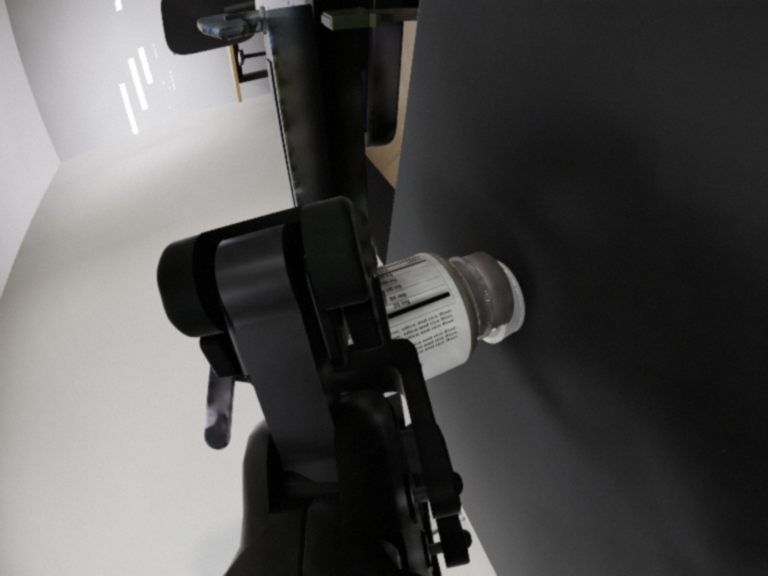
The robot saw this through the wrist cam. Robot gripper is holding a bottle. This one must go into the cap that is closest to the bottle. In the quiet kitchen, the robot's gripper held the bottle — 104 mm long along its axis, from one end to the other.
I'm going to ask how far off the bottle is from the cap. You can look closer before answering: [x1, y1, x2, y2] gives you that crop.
[340, 200, 590, 450]
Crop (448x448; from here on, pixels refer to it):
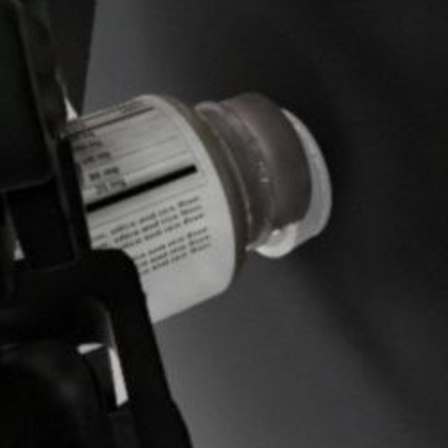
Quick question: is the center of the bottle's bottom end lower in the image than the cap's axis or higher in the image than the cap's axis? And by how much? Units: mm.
5.0 mm higher
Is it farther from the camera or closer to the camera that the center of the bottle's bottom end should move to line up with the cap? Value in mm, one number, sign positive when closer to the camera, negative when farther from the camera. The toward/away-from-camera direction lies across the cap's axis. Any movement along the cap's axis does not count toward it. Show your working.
Leading end at (267, 160), cap at (251, 186)
Gap along the axis ≈ 2.4 mm
Pushed straight in, it lands at (274, 157)
Its miss has a component of 32.2 px closer to the camera
Scale that way ≈ 1.88 px/mm
Offset = 32.2 / 1.88 = 17.1 mm
Final answer: -17.1
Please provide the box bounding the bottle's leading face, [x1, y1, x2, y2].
[227, 92, 311, 226]
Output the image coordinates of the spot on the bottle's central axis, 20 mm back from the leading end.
(200, 186)
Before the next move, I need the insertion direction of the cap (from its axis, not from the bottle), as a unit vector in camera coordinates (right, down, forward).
[0.91, -0.30, 0.27]
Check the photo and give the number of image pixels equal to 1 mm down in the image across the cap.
3.7
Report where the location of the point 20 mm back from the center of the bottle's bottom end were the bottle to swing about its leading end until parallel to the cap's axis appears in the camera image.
(199, 185)
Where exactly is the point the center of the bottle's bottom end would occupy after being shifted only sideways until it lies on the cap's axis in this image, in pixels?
(244, 189)
